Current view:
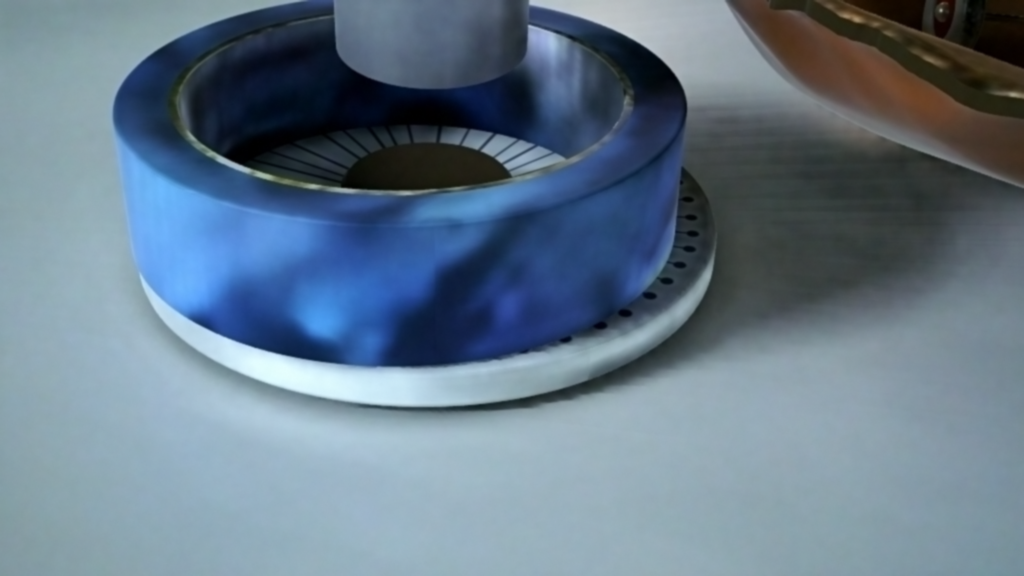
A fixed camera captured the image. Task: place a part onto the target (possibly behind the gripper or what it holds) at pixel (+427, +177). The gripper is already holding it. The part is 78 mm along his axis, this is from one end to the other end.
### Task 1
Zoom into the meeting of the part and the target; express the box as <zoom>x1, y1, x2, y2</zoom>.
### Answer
<zoom>280, 0, 600, 320</zoom>
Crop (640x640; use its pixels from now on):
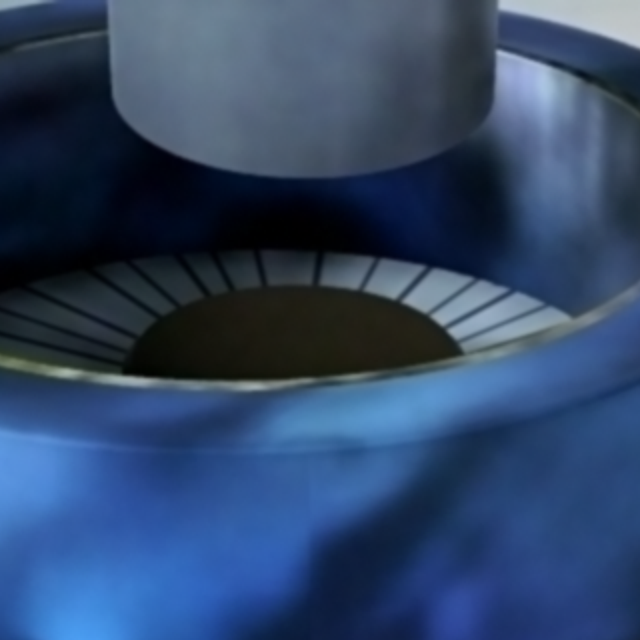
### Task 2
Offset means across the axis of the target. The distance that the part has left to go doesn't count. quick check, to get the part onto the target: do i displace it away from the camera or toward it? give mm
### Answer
toward the camera, 4.1 mm
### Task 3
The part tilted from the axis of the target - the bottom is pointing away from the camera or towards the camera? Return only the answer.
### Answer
Away
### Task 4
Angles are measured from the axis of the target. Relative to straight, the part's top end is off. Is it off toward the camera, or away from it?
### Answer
toward
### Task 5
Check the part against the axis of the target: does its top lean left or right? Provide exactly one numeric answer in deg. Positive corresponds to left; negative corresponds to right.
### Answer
0
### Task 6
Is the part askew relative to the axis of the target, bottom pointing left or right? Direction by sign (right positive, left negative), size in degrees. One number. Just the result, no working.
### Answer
0
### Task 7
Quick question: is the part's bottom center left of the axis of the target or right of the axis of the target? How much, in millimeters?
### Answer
Right, 1.0 mm
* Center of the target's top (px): (295, 355)
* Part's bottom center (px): (304, 85)
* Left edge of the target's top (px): (120, 356)
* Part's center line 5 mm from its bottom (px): (304, 29)
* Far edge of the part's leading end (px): (303, 3)
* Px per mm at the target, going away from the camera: 5.3
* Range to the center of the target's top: 22.4 cm
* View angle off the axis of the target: 63°
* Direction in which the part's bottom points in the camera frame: [-0.04, 0.80, 0.60]
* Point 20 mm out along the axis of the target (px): (292, 136)
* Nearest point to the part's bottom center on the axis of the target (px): (292, 104)
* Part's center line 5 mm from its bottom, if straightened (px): (303, 27)
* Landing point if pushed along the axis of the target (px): (306, 333)
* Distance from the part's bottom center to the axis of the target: 4.2 mm
